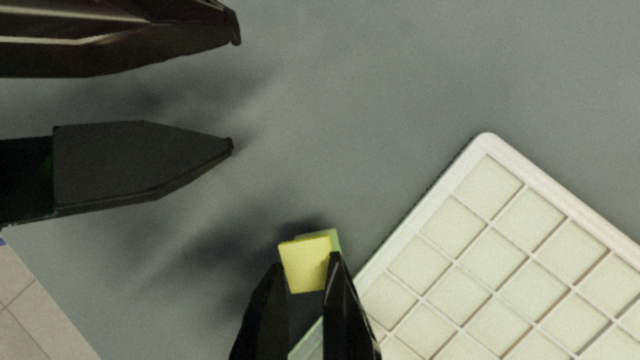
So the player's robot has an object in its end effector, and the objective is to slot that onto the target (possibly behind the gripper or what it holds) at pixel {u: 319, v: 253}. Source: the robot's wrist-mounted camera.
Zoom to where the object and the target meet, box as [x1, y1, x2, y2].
[260, 160, 410, 310]
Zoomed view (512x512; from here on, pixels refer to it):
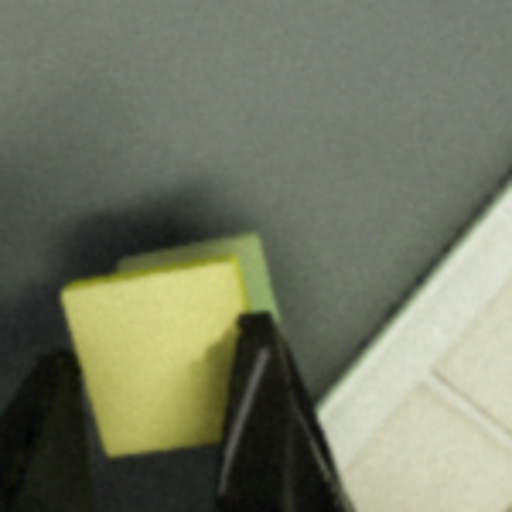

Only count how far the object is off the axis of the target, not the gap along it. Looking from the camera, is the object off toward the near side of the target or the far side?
Near side

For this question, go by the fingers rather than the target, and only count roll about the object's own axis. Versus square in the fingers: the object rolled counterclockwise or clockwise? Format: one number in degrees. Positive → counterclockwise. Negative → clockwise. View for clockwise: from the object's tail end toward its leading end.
0
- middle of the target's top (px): (202, 319)
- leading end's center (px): (172, 352)
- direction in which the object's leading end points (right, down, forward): [0.20, -0.16, 0.97]
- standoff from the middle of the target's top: 0.0319 m
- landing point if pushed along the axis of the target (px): (194, 283)
